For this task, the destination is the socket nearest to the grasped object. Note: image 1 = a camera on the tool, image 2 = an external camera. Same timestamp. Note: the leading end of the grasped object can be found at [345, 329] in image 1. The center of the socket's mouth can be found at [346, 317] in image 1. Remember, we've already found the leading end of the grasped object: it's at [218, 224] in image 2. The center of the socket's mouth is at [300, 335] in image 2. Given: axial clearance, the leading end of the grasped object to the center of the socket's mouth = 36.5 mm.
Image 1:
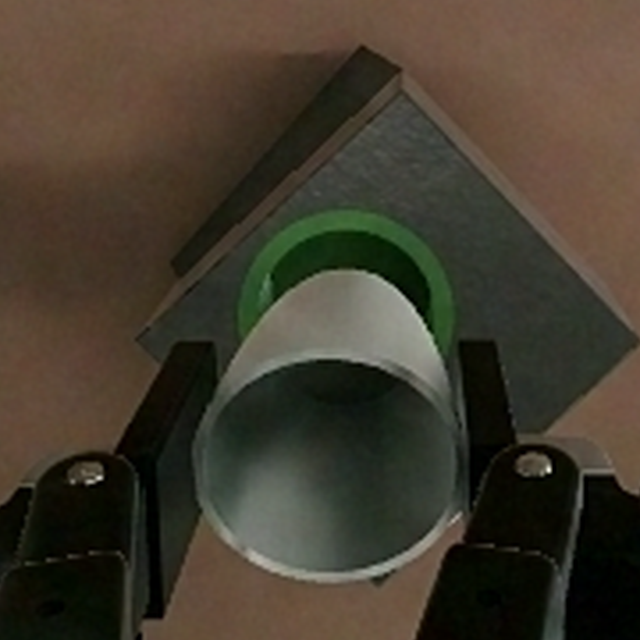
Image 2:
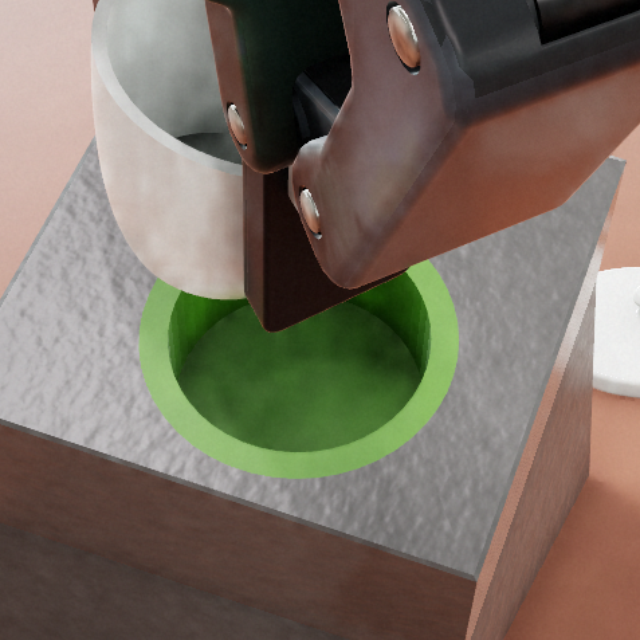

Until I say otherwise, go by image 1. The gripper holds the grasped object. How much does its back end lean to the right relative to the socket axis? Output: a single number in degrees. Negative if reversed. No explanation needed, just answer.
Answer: +2

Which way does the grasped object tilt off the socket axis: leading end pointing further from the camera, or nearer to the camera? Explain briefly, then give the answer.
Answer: Leading end at [345, 329]
30 mm back along its center line: [333, 441]
If it were straight, that would be at [332, 405]
The difference has a component of 37.3 px further from the camera
At about 6.1 px/mm, that's 37.3 / 6.1 = 6.1 mm
Its back end leans asin(6.1 / 30) = 12° that way, so its leading end points nearer to the camera
Answer: Nearer

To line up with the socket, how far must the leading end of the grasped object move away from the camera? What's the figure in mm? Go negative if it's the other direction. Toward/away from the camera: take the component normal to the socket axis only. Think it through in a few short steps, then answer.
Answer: Image 1: leading end at [345, 329], socket at [346, 317]
Image 2: leading end at [218, 224], socket at [300, 335]
Let g be the gap along the axis, d the offset away from image 1's camera, and s the offset to the right in image 1
s ≈ 0.4 mm
In image 1 it looks 2.4 mm out along the axis: 0.37 g + 0.93 d = 2.4
In image 2 it looks 15.8 mm out along the axis: 0.5 g + 0.24 d + 0.83 s = 15.8
Solving: g = 36.7 mm, d = -12.0 mm
Answer: +12.0

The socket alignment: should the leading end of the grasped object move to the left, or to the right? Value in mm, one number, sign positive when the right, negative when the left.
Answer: -0.4
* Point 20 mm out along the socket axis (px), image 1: [339, 353]
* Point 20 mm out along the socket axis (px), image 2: [301, 268]
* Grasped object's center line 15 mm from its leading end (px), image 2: [235, 157]
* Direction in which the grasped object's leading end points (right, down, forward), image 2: [-0.30, 0.62, 0.72]
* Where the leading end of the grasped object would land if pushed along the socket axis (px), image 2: [225, 351]
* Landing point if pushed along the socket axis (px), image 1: [356, 267]

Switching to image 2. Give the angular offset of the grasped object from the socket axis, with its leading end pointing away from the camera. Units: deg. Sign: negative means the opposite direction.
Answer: -5

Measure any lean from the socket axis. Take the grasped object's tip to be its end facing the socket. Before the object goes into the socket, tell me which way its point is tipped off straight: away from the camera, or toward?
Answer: Toward

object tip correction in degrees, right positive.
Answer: 11

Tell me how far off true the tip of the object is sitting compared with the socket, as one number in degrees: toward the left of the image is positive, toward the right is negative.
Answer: 11°
